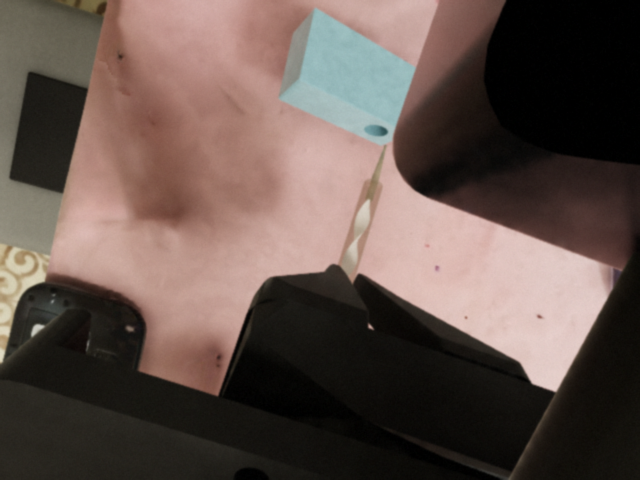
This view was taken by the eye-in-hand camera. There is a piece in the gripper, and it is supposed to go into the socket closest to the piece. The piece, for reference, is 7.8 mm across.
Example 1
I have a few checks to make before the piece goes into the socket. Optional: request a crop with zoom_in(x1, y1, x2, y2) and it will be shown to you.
zoom_in(310, 90, 440, 220)
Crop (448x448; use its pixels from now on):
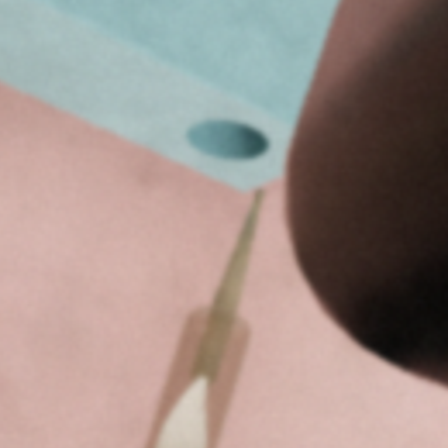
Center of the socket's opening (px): (227, 140)
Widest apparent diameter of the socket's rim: 82 px
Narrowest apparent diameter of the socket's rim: 38 px
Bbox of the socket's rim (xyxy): [186, 120, 268, 159]
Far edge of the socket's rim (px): (224, 159)
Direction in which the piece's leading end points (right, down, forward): [0.31, -0.92, 0.23]

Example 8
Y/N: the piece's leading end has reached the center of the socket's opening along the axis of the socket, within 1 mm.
No
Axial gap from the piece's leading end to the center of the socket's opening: 4.2 mm
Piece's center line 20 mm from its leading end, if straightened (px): (233, 354)
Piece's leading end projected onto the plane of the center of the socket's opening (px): (266, 156)

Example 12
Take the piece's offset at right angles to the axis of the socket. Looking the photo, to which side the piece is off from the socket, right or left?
Right

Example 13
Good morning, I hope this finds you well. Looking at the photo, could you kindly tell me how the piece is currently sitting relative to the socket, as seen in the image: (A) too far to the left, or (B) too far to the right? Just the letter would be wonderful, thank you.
B

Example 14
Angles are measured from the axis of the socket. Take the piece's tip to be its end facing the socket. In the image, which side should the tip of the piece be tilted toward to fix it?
Left

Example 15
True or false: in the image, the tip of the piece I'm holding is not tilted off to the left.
True

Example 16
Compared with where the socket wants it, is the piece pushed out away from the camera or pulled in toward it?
Pushed out

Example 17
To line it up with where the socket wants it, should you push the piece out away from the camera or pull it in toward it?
Pull in

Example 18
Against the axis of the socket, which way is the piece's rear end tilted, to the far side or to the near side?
Near side
